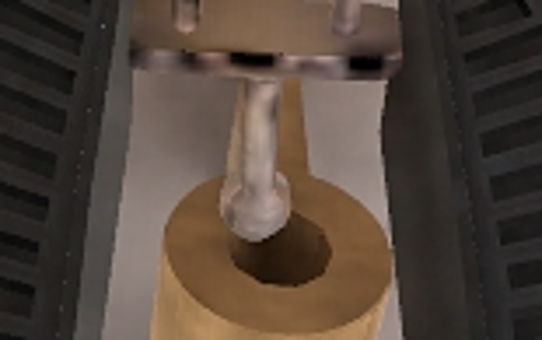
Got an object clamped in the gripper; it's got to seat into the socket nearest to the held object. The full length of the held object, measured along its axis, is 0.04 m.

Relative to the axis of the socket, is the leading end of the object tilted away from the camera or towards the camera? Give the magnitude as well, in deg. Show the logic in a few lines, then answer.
Leading end at [254, 227]
30 mm back along its center line: [266, 13]
If it were straight, that would be at [292, 1]
The difference has a component of 14.7 px towards the camera
At about 6.16 px/mm, that's 14.7 / 6.16 = 2.4 mm
Its back end leans asin(2.4 / 30) = 5° that way, so its leading end points away from the camera
=> away, 5 degrees

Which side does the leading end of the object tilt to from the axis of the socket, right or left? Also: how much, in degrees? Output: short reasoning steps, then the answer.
Leading end at [254, 227]
30 mm back along its center line: [266, 13]
If it were straight, that would be at [292, 1]
The difference has a component of 23.6 px left
At about 10.51 px/mm, that's 23.6 / 10.51 = 2.2 mm
Its back end leans asin(2.2 / 30) = 4° that way, so its leading end points right
=> right, 4 degrees
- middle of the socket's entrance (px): [279, 246]
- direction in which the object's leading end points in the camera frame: [-0.04, 0.77, 0.64]
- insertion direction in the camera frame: [-0.13, 0.80, 0.58]
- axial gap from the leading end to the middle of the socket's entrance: 2.3 mm
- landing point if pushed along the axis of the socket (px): [251, 242]
